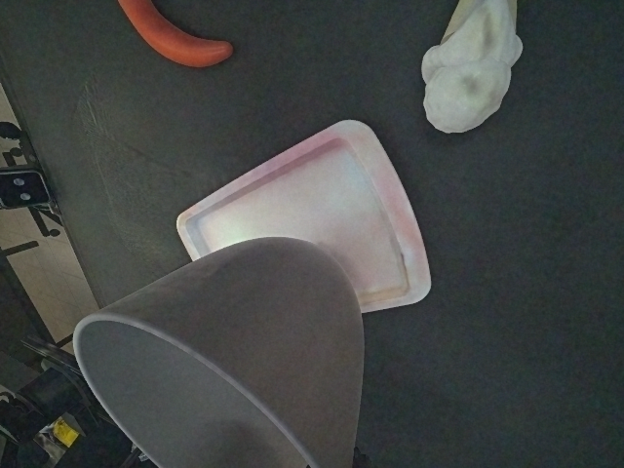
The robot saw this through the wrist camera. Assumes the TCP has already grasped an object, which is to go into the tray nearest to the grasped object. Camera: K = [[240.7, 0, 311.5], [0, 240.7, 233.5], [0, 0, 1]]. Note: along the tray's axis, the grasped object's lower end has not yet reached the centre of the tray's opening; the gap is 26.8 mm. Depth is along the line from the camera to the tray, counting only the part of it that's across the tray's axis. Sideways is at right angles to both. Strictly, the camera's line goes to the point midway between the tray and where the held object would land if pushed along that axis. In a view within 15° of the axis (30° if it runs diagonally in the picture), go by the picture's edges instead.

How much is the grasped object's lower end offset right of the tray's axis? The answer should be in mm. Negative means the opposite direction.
28.3
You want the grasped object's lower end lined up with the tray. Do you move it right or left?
left
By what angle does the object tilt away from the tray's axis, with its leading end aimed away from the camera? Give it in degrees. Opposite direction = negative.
-1.3
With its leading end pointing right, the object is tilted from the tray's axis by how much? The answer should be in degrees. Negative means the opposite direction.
1.1
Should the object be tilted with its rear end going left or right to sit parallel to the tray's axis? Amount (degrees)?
right, 1.1°
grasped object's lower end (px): (302, 283)
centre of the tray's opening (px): (282, 254)
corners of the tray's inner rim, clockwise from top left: (179, 223), (351, 128), (420, 295), (243, 325)
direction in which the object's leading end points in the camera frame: [0.37, -0.38, 0.85]
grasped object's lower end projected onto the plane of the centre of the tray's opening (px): (313, 266)
